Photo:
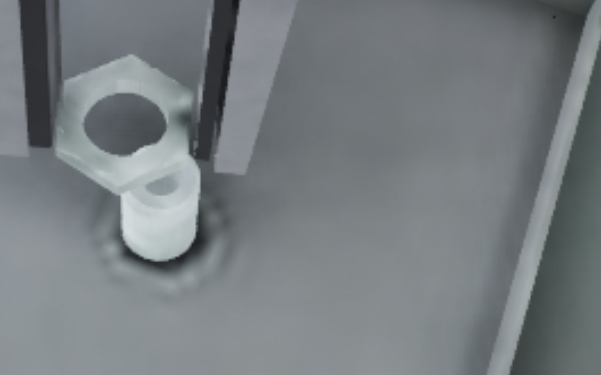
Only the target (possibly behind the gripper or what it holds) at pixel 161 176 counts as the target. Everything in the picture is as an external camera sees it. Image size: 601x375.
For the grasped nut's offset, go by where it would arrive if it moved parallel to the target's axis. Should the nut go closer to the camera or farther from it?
Closer
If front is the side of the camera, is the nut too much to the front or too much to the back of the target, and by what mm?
Too much to the back, 2 mm.
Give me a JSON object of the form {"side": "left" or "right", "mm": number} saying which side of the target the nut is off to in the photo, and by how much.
{"side": "left", "mm": 5}
